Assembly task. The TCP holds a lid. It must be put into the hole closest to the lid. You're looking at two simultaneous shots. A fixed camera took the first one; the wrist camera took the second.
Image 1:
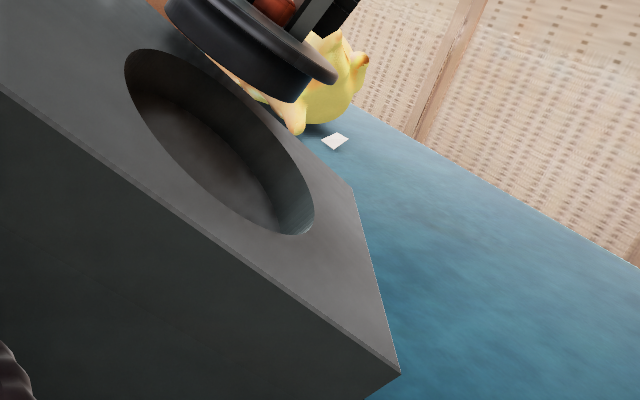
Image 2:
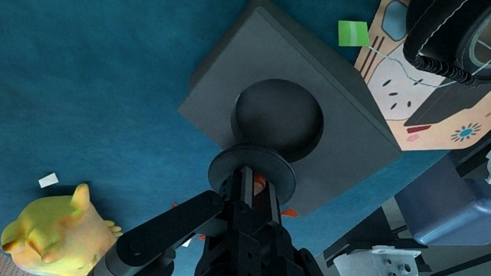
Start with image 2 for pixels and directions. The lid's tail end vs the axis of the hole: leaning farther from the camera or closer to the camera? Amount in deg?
8° farther
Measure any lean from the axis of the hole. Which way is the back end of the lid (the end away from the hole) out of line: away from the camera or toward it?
Away from the camera
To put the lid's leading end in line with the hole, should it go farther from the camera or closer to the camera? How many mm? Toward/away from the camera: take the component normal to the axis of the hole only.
35 mm closer
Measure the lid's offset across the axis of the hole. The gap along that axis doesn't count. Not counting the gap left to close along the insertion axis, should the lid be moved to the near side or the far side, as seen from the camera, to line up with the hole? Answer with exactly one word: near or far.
near
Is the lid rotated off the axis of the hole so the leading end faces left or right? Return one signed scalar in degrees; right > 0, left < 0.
-5
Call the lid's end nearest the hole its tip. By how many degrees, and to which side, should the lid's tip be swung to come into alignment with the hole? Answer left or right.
5 degrees, right
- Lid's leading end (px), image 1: (233, 55)
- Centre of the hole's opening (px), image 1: (231, 139)
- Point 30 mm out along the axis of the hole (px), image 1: (308, 62)
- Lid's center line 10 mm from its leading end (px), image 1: (250, 29)
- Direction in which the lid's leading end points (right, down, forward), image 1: [-0.61, 0.74, 0.30]
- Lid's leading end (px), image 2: (253, 167)
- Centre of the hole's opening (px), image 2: (275, 124)
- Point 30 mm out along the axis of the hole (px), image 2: (269, 145)
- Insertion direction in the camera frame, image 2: [0.22, -0.46, 0.86]
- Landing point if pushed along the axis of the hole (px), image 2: (256, 161)
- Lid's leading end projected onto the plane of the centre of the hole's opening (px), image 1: (214, 76)
